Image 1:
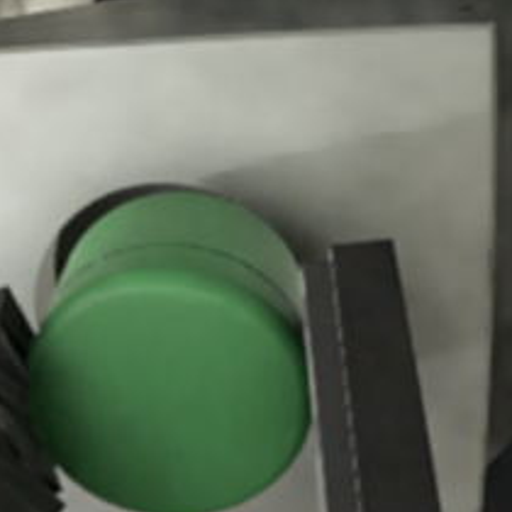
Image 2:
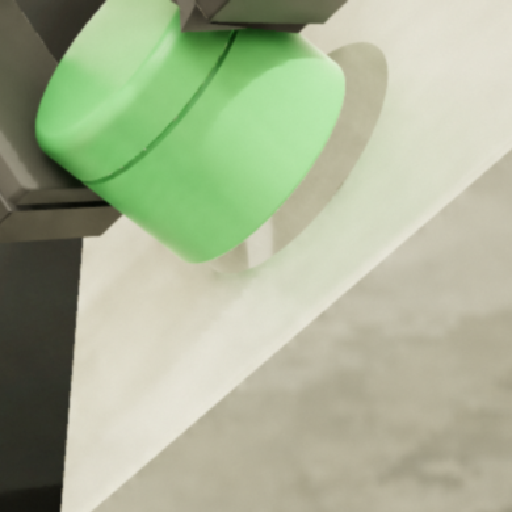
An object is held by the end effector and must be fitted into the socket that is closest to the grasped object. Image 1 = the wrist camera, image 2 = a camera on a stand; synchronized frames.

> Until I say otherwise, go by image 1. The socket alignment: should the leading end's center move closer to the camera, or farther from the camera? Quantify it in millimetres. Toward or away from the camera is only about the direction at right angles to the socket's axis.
2.1 mm farther
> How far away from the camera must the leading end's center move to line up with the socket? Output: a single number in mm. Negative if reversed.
2.1
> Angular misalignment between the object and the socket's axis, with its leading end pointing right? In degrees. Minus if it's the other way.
0
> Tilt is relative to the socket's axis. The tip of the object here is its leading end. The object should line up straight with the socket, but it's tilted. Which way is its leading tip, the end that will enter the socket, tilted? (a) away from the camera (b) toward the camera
b
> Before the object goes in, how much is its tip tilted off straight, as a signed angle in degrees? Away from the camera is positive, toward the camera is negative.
-3°
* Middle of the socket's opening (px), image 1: (164, 310)
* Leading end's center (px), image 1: (182, 307)
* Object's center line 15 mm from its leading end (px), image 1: (174, 361)
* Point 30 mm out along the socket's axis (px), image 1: (144, 415)
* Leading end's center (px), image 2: (261, 163)
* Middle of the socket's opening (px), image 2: (293, 156)
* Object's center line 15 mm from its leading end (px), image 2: (174, 94)
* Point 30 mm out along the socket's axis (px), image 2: (116, 26)
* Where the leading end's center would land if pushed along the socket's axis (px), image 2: (279, 177)
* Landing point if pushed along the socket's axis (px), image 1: (184, 298)
